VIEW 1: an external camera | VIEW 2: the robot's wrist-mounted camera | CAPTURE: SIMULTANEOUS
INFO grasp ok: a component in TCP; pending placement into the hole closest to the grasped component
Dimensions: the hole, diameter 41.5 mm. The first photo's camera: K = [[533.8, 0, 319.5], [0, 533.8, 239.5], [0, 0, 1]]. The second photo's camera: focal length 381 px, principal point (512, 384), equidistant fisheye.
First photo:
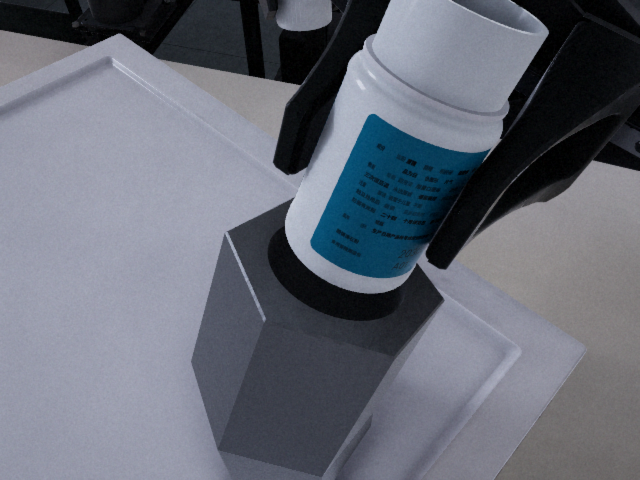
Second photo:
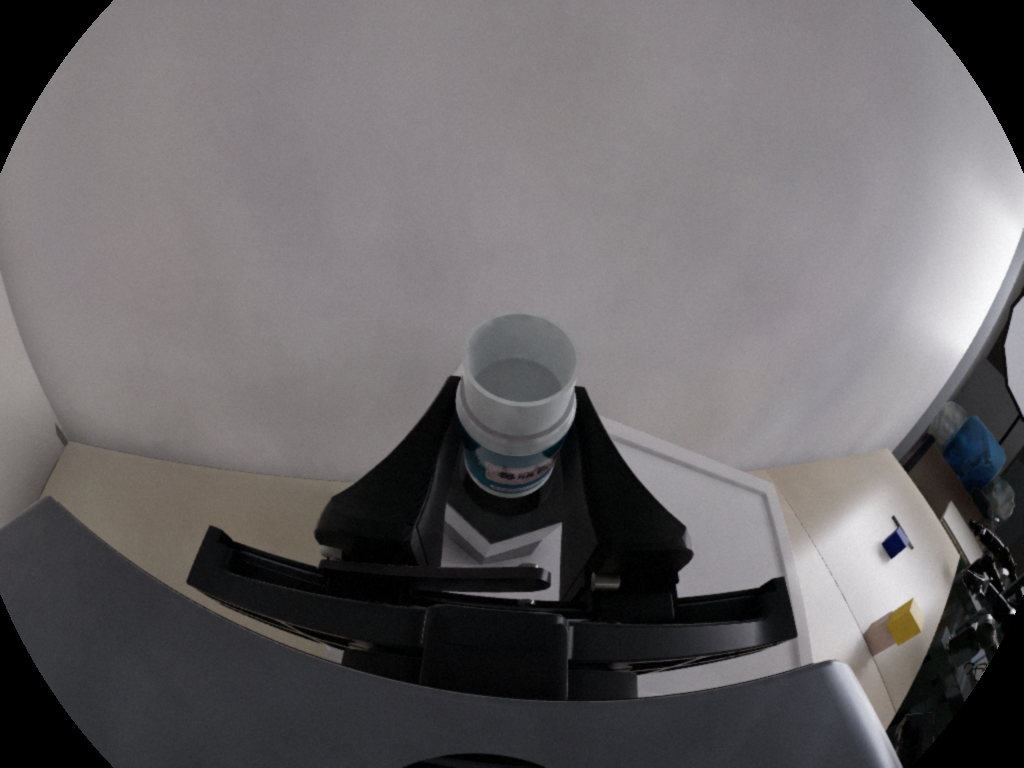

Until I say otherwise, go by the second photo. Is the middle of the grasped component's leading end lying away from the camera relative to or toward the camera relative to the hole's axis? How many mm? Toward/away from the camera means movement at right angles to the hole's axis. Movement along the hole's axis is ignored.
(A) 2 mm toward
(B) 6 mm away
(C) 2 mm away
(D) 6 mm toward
C
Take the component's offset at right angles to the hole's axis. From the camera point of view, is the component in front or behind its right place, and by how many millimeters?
Behind, 2 mm
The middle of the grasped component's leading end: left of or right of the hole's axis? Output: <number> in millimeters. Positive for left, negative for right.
1
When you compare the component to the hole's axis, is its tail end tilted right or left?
left
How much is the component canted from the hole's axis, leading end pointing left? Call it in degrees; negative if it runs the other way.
-3
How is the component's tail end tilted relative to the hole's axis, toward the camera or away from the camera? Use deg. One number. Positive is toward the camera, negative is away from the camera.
-1
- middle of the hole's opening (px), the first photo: (338, 265)
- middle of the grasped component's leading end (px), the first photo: (346, 246)
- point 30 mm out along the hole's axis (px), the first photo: (376, 179)
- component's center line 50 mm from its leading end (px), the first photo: (433, 81)
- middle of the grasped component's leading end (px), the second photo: (509, 456)
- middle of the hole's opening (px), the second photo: (508, 469)
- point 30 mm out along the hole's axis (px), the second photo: (516, 442)
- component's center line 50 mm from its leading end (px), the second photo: (517, 392)
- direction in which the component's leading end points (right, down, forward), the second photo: [-0.05, 0.54, 0.84]
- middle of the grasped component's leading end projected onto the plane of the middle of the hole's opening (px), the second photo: (507, 463)
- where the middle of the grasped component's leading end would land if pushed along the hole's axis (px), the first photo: (336, 270)
